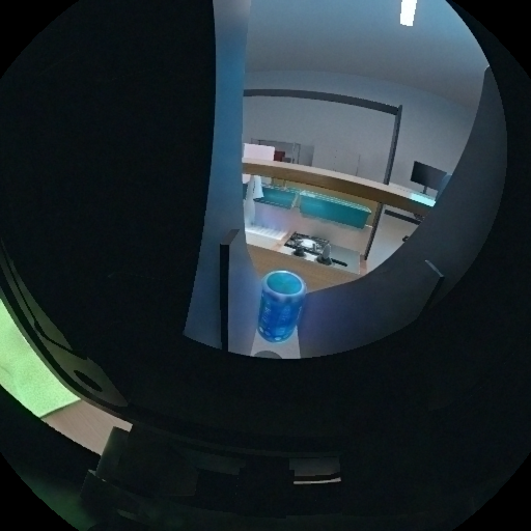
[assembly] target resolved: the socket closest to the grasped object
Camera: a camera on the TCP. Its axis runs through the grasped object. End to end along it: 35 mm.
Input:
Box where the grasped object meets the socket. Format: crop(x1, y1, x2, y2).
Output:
crop(170, 220, 360, 410)
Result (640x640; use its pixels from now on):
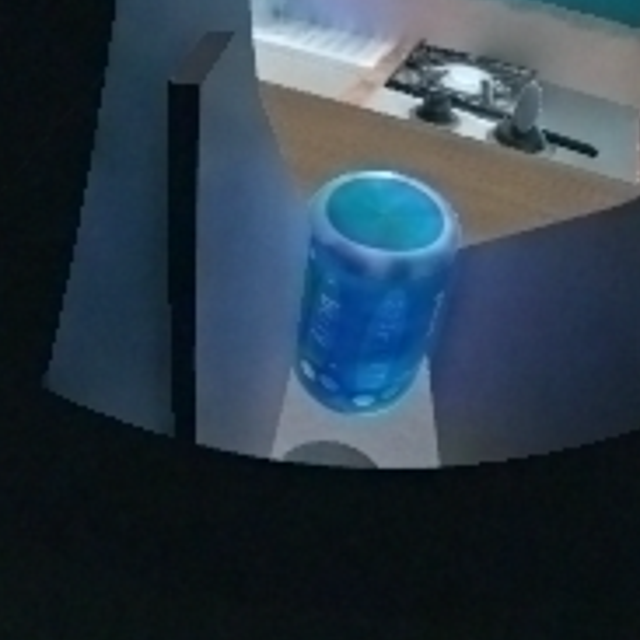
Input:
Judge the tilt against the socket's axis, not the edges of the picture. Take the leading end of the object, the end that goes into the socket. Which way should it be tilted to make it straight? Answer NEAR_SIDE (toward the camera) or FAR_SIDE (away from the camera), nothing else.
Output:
NEAR_SIDE
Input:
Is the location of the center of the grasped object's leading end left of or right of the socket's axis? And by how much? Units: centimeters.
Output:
0.0 cm
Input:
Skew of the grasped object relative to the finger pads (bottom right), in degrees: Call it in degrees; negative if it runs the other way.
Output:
0
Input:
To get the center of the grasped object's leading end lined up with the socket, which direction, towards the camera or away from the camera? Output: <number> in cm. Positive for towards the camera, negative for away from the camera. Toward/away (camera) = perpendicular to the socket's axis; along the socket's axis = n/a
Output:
0.0
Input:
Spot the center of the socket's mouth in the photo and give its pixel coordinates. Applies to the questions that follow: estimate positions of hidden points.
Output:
(328, 486)
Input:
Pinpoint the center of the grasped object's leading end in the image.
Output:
(353, 368)
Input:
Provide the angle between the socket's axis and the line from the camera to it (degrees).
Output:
36°
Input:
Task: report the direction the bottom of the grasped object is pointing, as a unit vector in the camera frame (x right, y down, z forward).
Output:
[-0.11, 0.80, 0.59]
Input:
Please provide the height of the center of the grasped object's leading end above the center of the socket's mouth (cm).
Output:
3.4 cm
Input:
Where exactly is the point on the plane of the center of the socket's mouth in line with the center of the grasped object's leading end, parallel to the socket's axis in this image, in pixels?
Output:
(329, 485)
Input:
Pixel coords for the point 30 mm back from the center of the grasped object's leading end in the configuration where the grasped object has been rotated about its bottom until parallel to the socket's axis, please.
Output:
(381, 223)
